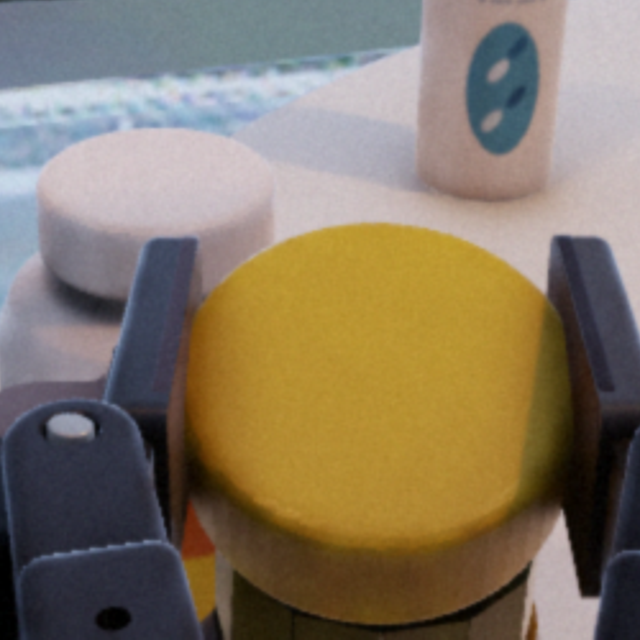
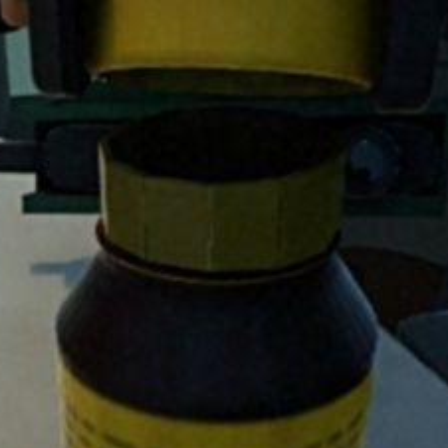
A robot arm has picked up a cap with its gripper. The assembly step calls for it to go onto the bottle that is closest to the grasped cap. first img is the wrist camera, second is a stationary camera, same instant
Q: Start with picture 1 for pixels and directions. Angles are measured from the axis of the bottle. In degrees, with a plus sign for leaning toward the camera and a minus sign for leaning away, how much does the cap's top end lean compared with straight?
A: +19.9°

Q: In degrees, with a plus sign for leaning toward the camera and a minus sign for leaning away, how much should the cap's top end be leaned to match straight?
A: -19.9°

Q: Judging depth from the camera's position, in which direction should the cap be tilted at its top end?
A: Away from the camera's position

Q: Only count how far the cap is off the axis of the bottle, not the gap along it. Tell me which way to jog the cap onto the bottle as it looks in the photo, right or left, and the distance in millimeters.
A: Right, 1 millimeter

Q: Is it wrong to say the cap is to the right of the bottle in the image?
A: Yes
